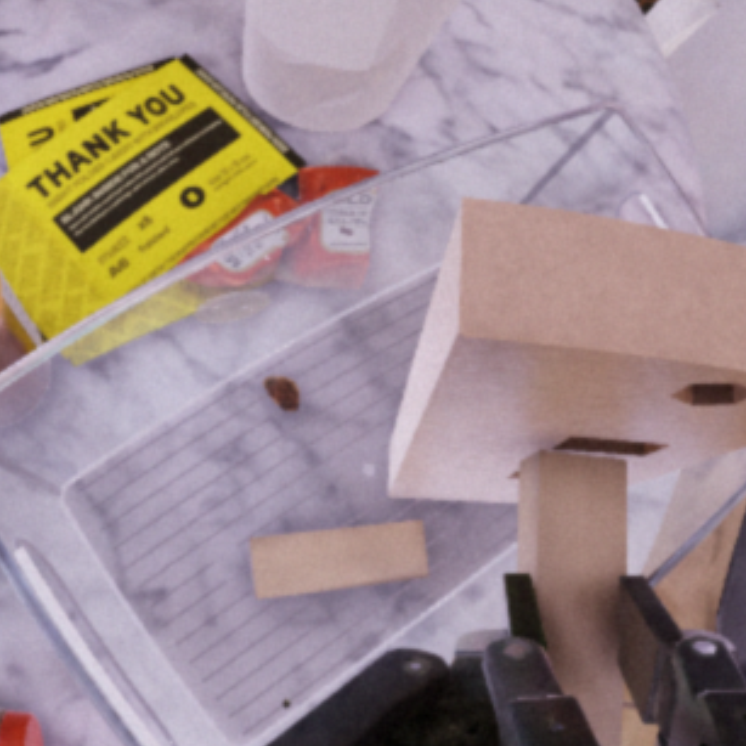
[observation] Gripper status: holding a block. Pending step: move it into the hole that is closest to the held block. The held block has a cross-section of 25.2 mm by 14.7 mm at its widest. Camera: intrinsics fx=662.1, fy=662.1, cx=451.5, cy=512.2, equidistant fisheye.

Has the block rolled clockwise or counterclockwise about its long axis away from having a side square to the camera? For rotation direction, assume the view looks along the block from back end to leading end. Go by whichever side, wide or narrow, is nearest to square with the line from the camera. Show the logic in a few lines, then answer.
Across its leading end, its midline runs from (528, 455) to (614, 464)
Square to the camera, that would run from (525, 459) to (619, 460)
So it's rolled about 24° clockwise
So: clockwise

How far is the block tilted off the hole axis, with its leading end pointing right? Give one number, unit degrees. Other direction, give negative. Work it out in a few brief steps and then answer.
Leading end at (572, 459)
50 mm back along its center line: (569, 650)
If it were straight, that would be at (568, 649)
The difference has a component of 1.2 px right
At about 3.84 px/mm, that's 1.2 / 3.84 = 0.3 mm
Its back end leans asin(0.3 / 50) = 0° that way
So: 0

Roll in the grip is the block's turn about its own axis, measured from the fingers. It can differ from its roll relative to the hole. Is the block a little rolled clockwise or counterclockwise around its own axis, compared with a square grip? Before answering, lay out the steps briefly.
Across its leading end, its midline runs from (528, 455) to (614, 464)
Square in the fingers, that would run from (525, 457) to (618, 462)
So it's rolled about 14° clockwise
So: clockwise

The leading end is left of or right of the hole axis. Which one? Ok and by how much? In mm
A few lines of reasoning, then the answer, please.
Leading end at (572, 459), hole at (610, 446)
Gap along the axis ≈ 3.6 mm
Pushed straight in, it lands at (572, 446)
Its miss has a component of 38.1 px left
Scale that way ≈ 3.74 px/mm
Offset = 38.1 / 3.74 = 10.2 mm
So: left, 10.2 mm

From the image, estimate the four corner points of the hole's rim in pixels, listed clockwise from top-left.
(551, 449), (571, 436), (671, 444), (644, 456)

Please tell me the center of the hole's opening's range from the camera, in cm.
17.8 cm

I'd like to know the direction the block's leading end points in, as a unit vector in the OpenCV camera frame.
[0.03, -0.99, 0.14]

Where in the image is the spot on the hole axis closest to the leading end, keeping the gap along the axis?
(610, 460)
